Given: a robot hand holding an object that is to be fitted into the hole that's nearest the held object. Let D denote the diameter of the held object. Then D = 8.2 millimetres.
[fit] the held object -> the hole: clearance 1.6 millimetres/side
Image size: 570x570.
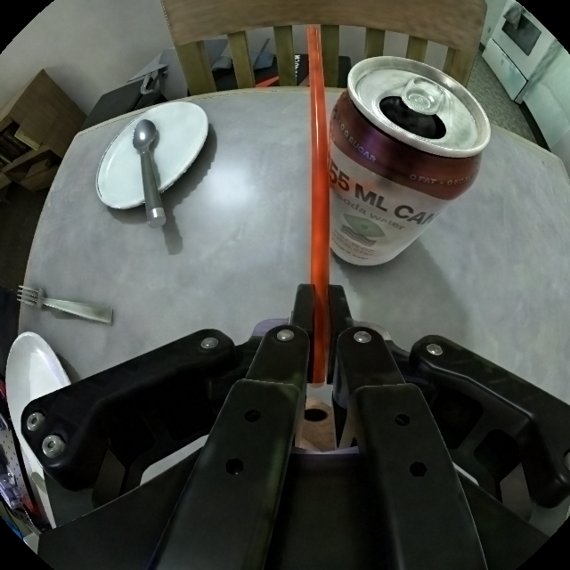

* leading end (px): (315, 385)

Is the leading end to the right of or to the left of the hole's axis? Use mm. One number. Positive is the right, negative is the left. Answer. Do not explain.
-0.2

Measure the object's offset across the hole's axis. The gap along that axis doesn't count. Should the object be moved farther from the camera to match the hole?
Yes

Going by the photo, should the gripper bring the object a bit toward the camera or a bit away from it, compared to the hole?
A bit away from the camera, 2.3 mm.
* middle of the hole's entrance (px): (314, 414)
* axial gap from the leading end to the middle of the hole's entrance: 16.7 mm
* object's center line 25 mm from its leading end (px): (318, 330)

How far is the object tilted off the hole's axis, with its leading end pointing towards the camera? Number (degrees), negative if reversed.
4
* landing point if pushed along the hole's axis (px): (313, 417)

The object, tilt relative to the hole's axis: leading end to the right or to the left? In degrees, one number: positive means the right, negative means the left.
-1

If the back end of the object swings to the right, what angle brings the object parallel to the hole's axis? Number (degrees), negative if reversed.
-1
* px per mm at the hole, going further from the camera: 1.0
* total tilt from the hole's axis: 4 degrees
